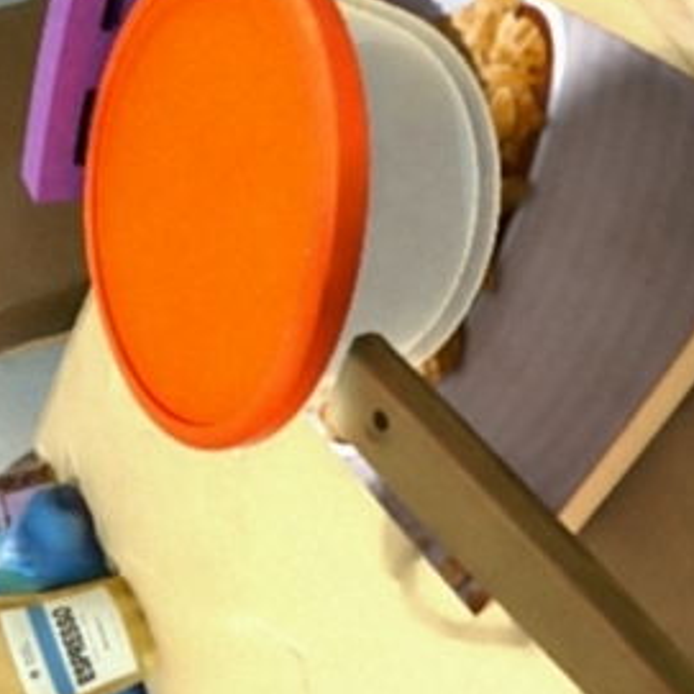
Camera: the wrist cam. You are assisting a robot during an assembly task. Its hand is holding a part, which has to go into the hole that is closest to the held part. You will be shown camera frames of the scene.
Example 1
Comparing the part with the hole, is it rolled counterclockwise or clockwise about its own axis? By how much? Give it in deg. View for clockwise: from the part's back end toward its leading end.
counterclockwise, 3°
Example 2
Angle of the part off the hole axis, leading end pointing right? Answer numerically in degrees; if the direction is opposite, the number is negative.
-1
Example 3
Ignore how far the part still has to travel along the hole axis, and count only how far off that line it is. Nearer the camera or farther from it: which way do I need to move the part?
Nearer the camera.
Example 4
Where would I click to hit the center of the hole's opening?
(88, 127)
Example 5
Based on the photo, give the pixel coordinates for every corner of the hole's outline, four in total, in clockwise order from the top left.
(85, 88), (107, 88), (92, 164), (71, 165)
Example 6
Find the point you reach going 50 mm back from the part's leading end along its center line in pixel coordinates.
(475, 515)
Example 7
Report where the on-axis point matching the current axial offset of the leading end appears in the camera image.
(290, 403)
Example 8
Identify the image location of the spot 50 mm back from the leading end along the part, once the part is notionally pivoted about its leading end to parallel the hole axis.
(470, 518)
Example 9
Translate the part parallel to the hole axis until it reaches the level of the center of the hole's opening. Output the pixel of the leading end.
(126, 111)
